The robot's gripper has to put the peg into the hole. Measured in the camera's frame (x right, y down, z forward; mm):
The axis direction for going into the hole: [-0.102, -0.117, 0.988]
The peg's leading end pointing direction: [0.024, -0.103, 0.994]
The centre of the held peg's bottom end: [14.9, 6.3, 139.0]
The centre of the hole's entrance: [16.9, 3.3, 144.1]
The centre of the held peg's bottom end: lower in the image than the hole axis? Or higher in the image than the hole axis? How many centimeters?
lower, 0.24 cm
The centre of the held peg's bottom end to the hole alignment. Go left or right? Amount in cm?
right, 0.25 cm
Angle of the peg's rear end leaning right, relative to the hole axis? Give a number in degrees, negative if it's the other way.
-7
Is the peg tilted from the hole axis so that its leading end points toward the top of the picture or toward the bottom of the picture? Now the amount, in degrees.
down, 1°
